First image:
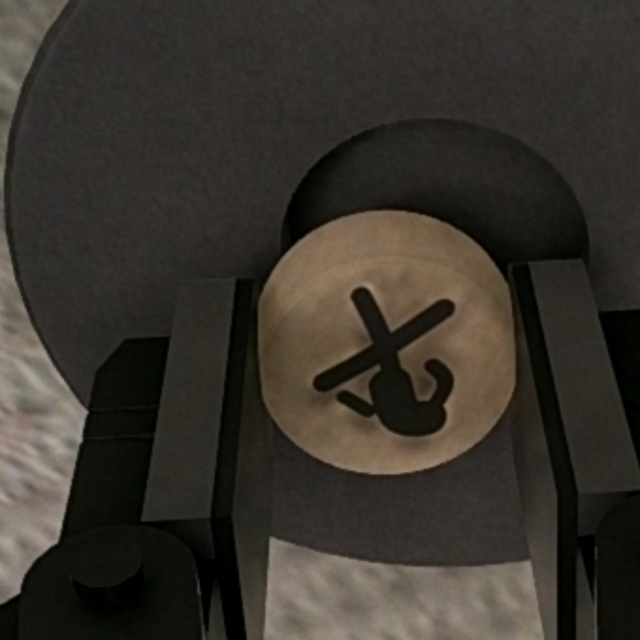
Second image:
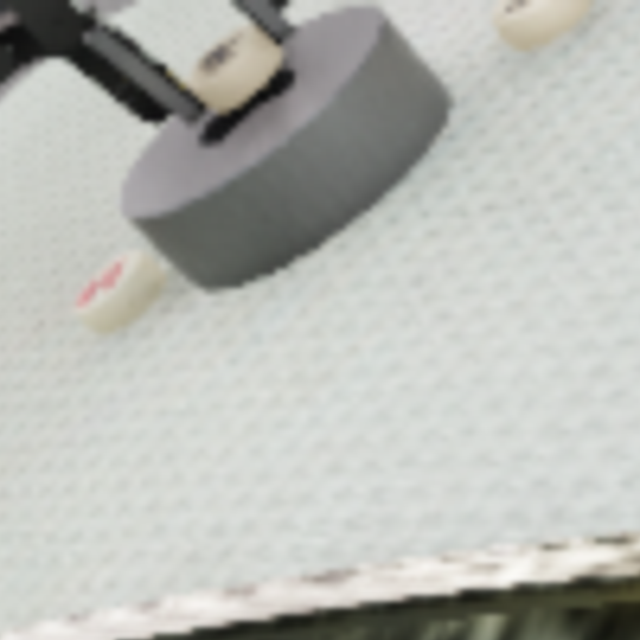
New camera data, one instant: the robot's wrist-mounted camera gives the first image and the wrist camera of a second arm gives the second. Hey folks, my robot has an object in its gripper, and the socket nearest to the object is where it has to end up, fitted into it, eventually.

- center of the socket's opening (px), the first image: [435, 254]
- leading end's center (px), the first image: [385, 313]
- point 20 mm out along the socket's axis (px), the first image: [427, 378]
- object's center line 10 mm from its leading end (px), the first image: [388, 371]
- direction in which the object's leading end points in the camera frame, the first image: [-0.08, -0.52, 0.85]
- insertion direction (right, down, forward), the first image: [0.00, -0.56, 0.83]
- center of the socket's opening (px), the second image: [247, 107]
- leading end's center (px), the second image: [249, 81]
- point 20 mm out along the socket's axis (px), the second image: [196, 53]
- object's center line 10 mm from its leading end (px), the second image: [221, 56]
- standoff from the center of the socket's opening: 4 mm
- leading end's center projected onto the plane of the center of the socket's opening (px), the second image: [259, 92]
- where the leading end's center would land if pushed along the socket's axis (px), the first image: [387, 289]

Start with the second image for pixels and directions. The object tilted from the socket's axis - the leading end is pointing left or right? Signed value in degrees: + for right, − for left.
5

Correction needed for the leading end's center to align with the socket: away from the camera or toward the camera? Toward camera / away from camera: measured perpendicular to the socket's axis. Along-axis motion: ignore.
toward

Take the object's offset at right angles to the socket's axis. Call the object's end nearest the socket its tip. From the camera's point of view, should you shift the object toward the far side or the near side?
The near side

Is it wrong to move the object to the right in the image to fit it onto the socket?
Yes

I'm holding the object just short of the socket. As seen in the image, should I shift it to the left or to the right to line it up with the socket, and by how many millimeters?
To the left, 5 mm

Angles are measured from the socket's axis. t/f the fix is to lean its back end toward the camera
false

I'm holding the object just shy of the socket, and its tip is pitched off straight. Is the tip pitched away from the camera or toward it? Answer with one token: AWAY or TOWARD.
AWAY

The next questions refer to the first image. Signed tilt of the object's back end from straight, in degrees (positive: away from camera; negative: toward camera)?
-3°

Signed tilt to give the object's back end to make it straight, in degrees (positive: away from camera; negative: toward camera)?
+3°

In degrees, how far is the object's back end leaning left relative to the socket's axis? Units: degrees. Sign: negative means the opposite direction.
-5
